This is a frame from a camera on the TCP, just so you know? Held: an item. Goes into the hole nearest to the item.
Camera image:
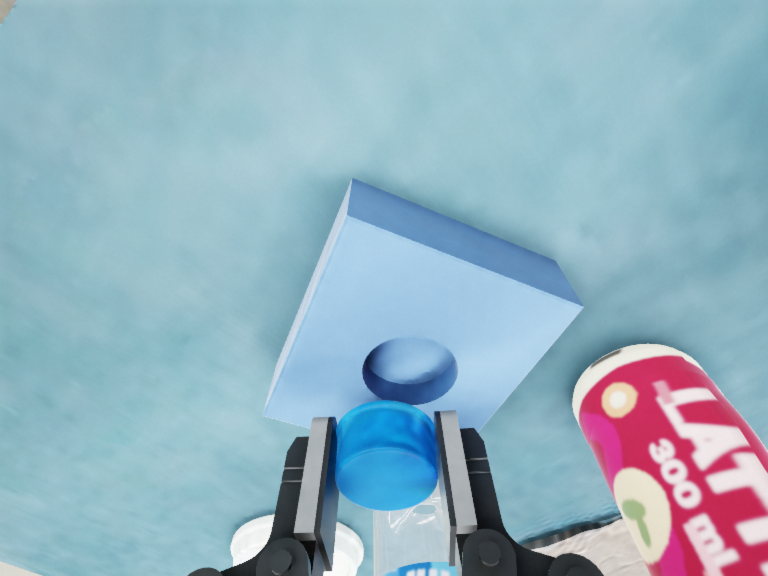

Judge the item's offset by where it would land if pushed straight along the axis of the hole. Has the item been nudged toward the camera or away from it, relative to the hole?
Away from it
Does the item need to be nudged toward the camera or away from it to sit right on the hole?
Toward it
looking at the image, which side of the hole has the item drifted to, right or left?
left
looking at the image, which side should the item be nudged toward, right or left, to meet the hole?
right
